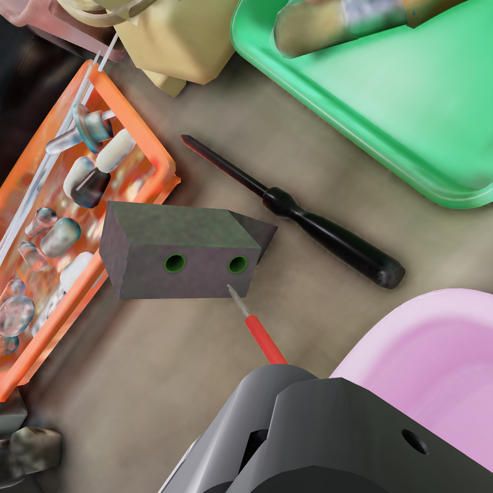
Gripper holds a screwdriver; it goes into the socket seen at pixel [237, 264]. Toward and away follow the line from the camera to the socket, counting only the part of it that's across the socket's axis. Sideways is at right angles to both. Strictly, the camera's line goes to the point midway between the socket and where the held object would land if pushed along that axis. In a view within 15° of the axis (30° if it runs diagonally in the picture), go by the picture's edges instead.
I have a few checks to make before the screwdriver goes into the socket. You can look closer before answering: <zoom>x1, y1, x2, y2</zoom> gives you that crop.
<zoom>150, 190, 290, 330</zoom>
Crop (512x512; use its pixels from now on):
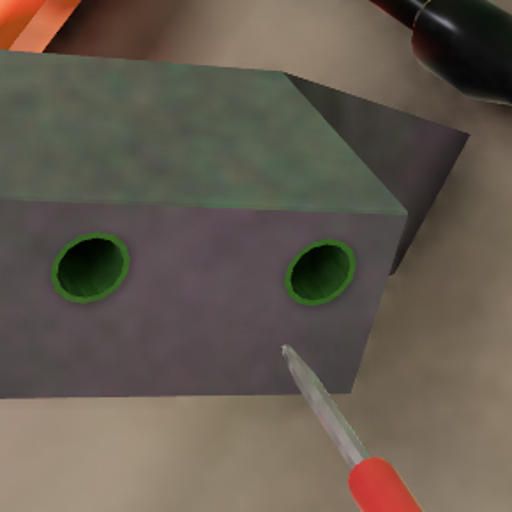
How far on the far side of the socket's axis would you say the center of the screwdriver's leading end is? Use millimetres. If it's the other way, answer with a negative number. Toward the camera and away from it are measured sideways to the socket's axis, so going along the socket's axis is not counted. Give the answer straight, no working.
-9.3
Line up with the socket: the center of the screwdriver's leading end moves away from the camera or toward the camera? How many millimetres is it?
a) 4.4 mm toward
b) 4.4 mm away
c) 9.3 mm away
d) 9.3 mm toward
c
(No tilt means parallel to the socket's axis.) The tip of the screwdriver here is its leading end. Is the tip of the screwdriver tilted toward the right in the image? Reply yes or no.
yes
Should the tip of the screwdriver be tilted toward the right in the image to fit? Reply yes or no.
no
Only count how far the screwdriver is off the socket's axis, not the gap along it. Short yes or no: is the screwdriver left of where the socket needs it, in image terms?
Yes
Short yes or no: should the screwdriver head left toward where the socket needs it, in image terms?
No
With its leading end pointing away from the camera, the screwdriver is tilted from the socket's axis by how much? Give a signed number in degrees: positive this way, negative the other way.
2
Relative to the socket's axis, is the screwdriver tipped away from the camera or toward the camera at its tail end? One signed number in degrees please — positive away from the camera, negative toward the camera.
-2
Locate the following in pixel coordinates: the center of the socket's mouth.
(320, 272)
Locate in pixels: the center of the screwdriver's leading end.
(285, 348)
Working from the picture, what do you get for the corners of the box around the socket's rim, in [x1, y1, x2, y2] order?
[290, 244, 350, 300]
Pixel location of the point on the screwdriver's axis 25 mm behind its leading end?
(381, 495)
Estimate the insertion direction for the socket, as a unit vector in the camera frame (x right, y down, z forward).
[-0.42, -0.49, 0.77]
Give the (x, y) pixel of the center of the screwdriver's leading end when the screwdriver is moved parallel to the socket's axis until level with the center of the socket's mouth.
(224, 264)
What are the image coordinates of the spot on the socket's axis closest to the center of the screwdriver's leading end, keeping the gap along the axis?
(385, 354)
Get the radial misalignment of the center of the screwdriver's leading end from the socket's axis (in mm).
12.2 mm
